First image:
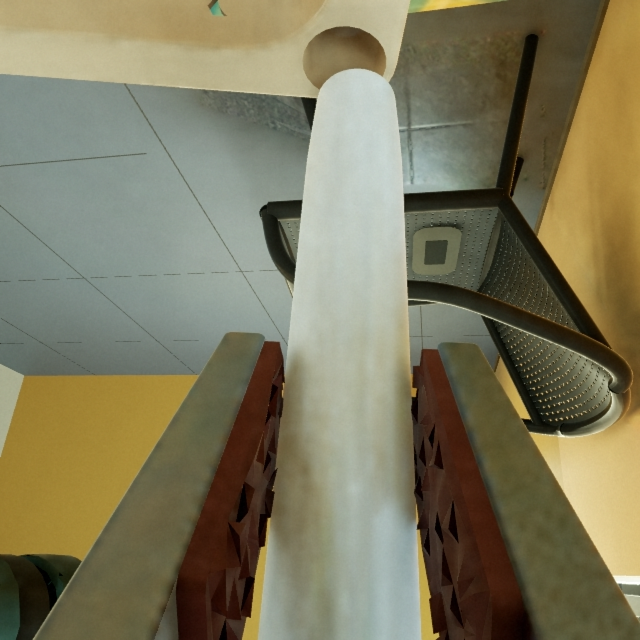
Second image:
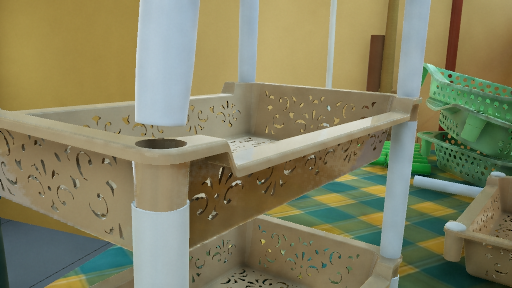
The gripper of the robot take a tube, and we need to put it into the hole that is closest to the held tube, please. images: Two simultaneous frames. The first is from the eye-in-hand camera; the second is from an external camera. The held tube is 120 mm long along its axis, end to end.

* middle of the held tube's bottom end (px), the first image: (356, 102)
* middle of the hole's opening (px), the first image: (344, 63)
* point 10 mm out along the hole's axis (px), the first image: (342, 101)
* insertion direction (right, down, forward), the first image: [0.06, -0.91, 0.41]
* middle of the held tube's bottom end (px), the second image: (160, 123)
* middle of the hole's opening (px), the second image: (161, 143)
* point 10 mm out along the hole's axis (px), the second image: (161, 112)
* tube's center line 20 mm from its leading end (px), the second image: (165, 56)
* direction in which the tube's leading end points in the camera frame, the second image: [-0.10, 0.99, 0.10]
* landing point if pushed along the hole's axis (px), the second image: (160, 146)
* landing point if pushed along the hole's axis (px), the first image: (357, 76)

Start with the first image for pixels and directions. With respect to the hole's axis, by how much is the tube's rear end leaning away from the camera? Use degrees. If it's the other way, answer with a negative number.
-7

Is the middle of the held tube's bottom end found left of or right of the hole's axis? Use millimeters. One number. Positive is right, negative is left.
+2.7

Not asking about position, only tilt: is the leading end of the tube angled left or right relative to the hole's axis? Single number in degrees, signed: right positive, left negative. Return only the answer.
0

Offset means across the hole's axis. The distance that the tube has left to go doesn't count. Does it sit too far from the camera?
Yes.

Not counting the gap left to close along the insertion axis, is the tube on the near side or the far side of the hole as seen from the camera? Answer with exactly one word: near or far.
far

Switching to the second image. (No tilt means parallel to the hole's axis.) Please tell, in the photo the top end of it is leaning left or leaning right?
right

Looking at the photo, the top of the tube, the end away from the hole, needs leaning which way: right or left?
left
